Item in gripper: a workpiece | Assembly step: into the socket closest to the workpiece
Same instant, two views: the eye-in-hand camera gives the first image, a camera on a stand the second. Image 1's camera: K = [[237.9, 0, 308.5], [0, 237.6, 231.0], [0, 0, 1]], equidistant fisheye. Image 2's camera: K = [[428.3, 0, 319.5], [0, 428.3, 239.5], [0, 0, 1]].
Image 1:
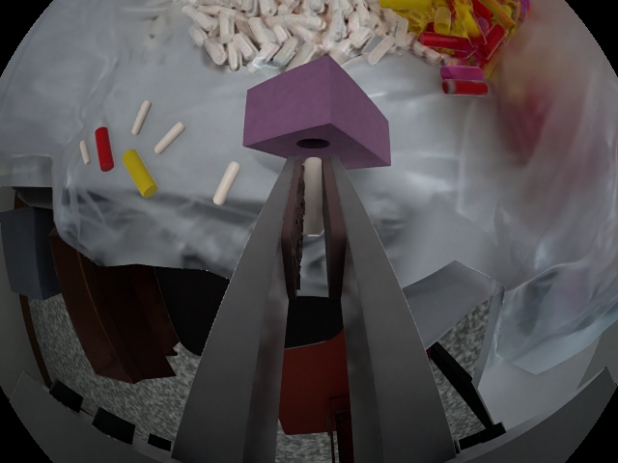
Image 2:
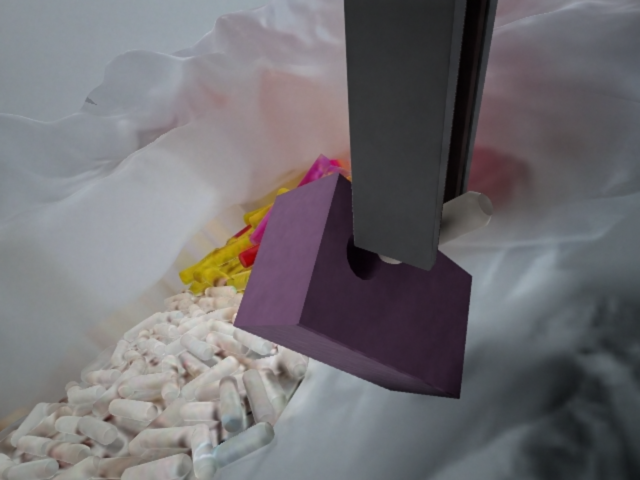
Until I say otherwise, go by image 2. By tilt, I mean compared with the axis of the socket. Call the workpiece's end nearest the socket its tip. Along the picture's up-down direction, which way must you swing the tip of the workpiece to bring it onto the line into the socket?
Upward
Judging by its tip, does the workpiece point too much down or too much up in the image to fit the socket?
down
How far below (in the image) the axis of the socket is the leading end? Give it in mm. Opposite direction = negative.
0.1
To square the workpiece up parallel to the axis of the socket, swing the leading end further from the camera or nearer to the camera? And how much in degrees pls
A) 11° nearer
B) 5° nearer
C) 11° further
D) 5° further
B
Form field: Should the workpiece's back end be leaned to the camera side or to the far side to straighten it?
The back end should be leaned 5° to the far side.
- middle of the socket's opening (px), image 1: (313, 143)
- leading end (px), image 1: (313, 159)
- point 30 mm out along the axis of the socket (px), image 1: (312, 212)
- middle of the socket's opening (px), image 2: (364, 254)
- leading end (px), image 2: (384, 251)
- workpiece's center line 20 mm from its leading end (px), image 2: (440, 225)
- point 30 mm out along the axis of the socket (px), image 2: (458, 237)
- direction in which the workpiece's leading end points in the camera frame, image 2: [-0.56, 0.33, 0.76]
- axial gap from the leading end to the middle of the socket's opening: 7.0 mm
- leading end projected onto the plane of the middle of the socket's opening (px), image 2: (365, 254)
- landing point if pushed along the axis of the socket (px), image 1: (313, 144)
